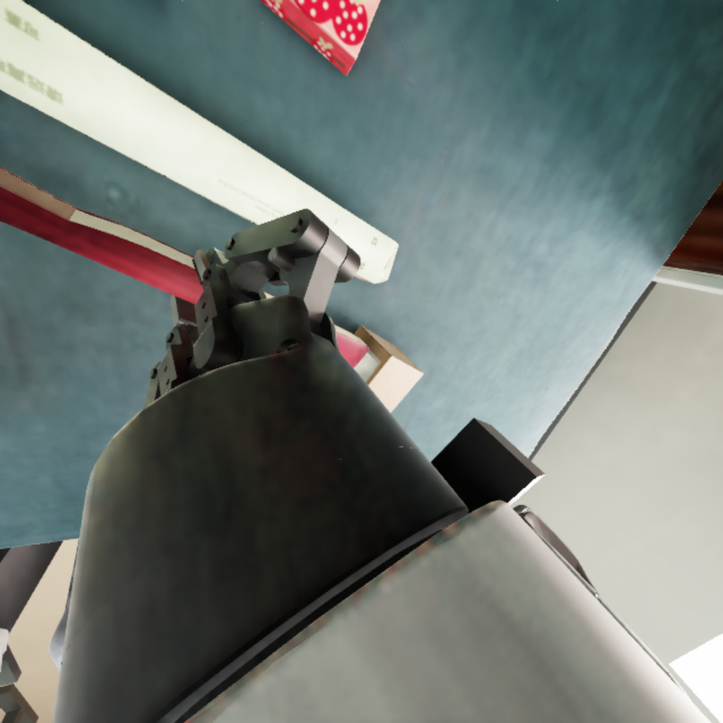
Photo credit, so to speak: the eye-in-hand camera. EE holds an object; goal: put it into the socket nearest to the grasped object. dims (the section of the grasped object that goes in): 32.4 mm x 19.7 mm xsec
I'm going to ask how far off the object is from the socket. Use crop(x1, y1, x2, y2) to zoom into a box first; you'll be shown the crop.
crop(320, 290, 440, 410)
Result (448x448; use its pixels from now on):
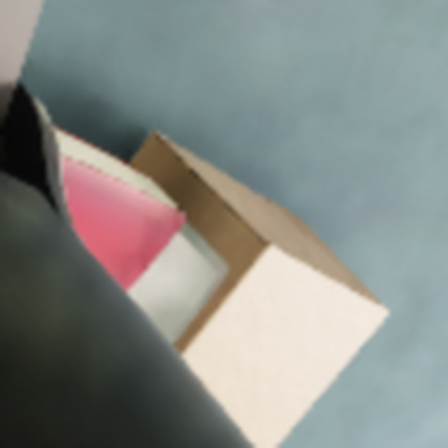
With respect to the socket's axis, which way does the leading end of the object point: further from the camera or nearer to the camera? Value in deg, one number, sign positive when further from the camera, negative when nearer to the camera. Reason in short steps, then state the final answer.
If it were straight, the object would be seen about 47° from end-on
It's seen about 43° from end-on
Its tail end leans 47 - 43 = 4° nearer to the camera, so its leading end points further from the camera
Answer: +4
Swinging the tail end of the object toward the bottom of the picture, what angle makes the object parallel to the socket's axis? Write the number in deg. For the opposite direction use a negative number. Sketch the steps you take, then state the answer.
Leading end at (132, 245)
10 mm back along its center line: (107, 233)
If it were straight, that would be at (106, 232)
The difference has a component of 0.4 px toward the bottom of the picture
At about 3.93 px/mm, that's 0.4 / 3.93 = 0.1 mm
Its tail end leans asin(0.1 / 10) = 1° that way, so its leading end points toward the top of the picture
Answer: -1
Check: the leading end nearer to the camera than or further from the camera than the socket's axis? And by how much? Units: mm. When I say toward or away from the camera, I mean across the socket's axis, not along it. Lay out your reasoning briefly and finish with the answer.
Leading end at (132, 245), socket at (157, 302)
Gap along the axis ≈ 9.8 mm
Pushed straight in, it lands at (156, 256)
Its miss has a component of 20.3 px further from the camera
Scale that way ≈ 2.67 px/mm
Offset = 20.3 / 2.67 = 7.6 mm
Answer: Further, 7.6 mm
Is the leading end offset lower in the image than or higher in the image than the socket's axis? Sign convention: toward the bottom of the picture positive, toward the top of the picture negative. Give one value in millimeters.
-11.0
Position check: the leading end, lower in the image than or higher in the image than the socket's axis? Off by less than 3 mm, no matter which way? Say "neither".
Higher
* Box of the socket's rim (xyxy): [100, 229, 219, 378]
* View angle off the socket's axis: 44 deg
